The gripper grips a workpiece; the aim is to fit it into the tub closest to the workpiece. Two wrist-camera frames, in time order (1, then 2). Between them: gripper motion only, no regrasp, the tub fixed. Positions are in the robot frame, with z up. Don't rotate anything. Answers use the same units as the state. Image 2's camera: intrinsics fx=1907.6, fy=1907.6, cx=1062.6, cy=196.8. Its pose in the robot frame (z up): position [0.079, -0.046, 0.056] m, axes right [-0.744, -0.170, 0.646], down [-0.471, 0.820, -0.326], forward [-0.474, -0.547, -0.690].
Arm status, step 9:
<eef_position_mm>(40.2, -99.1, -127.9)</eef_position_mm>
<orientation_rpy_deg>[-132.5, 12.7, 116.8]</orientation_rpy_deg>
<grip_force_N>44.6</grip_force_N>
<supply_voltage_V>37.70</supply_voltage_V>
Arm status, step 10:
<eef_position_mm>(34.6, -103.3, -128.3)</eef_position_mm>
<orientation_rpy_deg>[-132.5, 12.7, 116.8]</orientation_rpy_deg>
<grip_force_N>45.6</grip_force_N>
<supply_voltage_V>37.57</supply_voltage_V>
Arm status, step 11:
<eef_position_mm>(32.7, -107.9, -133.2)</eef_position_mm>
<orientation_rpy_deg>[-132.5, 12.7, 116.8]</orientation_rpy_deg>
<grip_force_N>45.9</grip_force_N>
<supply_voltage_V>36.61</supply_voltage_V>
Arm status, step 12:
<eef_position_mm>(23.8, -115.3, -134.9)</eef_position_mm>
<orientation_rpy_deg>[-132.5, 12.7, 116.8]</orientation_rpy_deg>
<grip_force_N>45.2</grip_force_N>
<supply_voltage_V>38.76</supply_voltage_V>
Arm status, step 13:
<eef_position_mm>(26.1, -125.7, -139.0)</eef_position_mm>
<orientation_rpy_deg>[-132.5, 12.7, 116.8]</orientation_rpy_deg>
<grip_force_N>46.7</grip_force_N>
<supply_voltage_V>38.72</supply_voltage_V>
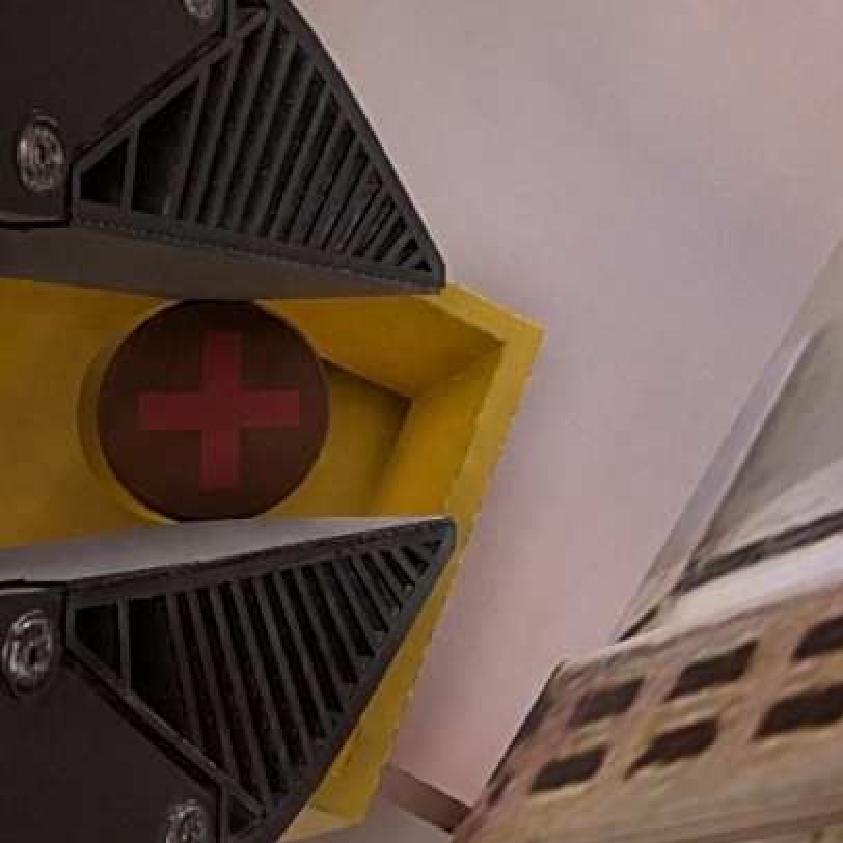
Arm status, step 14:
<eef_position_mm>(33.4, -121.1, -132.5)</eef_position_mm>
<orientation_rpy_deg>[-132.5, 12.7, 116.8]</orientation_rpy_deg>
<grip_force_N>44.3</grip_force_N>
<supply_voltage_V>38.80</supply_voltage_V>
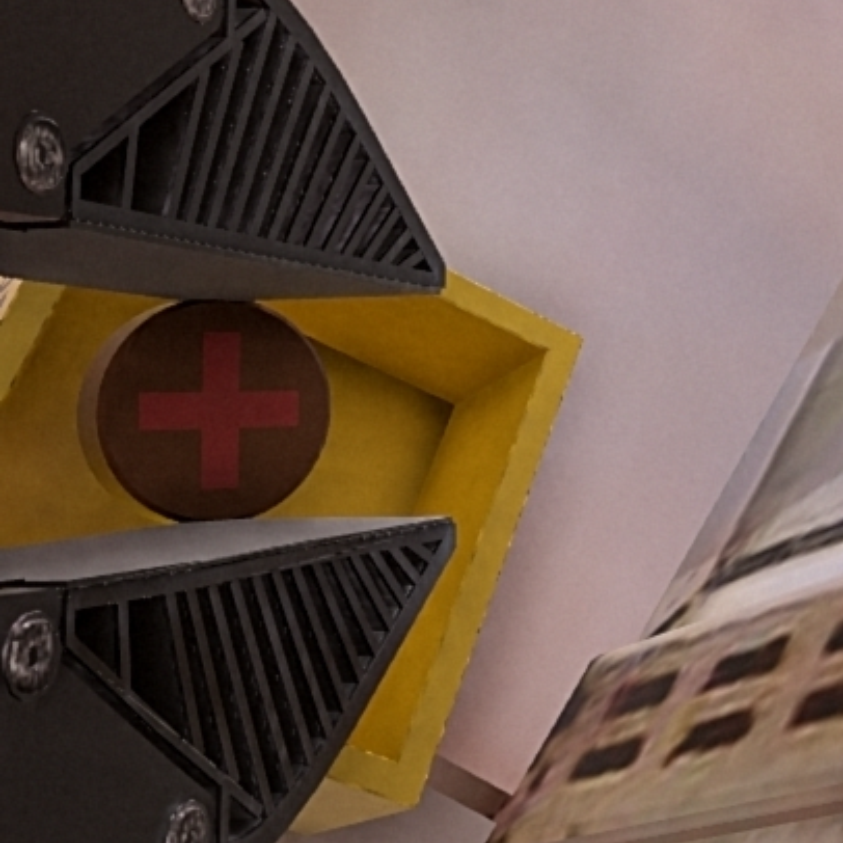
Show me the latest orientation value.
[-132.5, 12.7, 116.8]
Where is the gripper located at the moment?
(33.4, -121.1, -132.5)
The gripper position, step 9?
(40.2, -99.1, -127.9)
